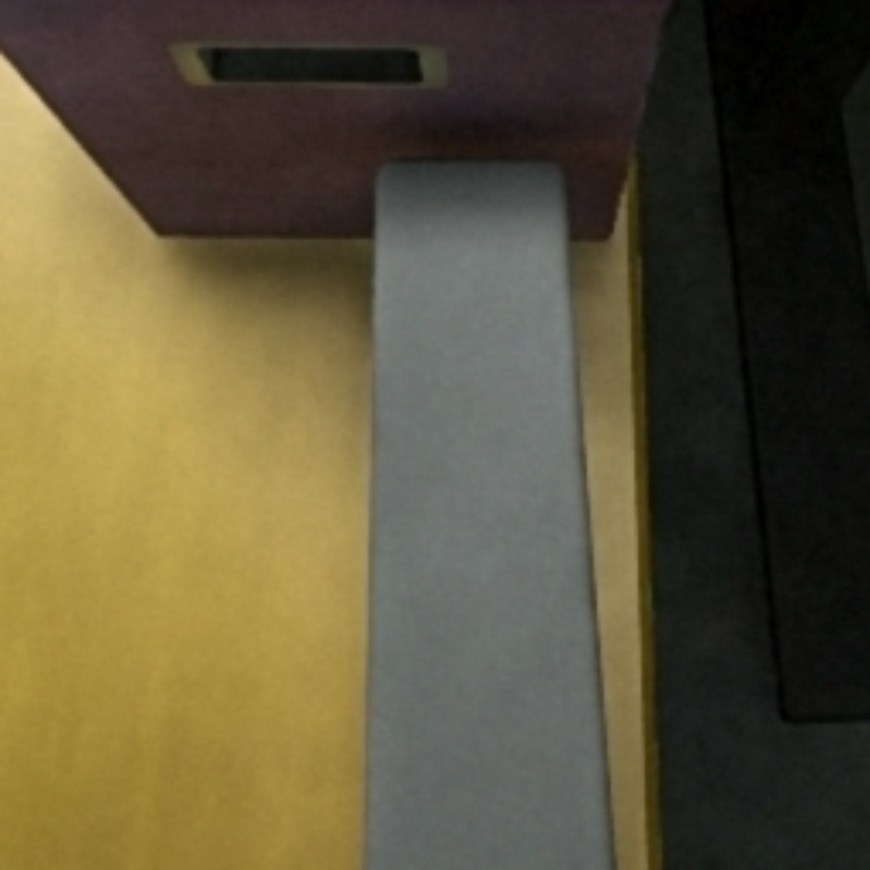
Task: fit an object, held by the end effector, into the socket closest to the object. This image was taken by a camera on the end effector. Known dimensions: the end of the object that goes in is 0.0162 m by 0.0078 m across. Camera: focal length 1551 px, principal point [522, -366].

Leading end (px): [468, 173]
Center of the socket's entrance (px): [312, 66]
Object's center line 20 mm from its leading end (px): [474, 407]
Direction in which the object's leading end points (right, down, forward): [-0.05, -0.65, 0.76]
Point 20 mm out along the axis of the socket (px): [289, 342]
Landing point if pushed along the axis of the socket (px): [469, 134]

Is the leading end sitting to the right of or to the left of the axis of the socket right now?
Right

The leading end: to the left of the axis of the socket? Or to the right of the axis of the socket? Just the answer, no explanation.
Right

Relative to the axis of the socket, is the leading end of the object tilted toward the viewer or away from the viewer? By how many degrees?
16.4° away

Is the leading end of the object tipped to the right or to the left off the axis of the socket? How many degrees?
1.7° left

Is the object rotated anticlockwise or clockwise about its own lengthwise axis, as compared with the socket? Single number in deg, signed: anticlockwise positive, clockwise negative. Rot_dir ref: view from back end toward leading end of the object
2.6

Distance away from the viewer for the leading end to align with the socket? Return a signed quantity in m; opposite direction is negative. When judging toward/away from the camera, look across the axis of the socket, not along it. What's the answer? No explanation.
-0.0181

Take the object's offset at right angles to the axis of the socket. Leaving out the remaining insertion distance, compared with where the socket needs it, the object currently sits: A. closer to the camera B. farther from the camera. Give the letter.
B
